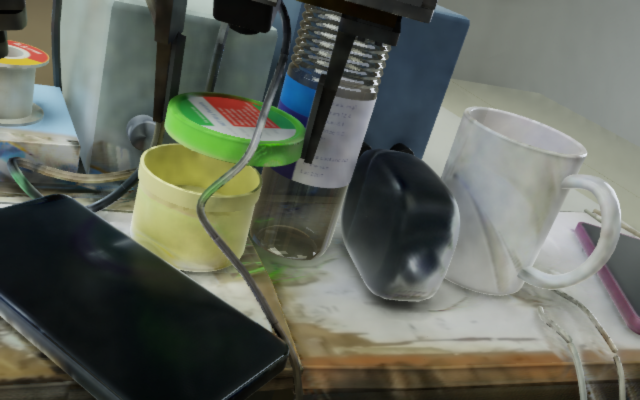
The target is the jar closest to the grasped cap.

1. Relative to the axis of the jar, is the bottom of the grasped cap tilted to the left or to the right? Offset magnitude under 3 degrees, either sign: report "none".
none
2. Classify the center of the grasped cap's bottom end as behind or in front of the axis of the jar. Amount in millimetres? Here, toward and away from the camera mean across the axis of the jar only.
In front, 5.1 mm
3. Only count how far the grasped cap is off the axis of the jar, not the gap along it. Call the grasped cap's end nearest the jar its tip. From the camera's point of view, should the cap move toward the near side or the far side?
Toward the far side.
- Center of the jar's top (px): (203, 168)
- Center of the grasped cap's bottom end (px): (234, 137)
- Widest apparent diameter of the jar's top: 124 px
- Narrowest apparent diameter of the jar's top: 48 px
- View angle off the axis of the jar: 67 degrees
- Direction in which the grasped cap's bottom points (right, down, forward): [-0.25, 0.88, 0.40]
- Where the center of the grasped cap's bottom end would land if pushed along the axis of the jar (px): (225, 177)
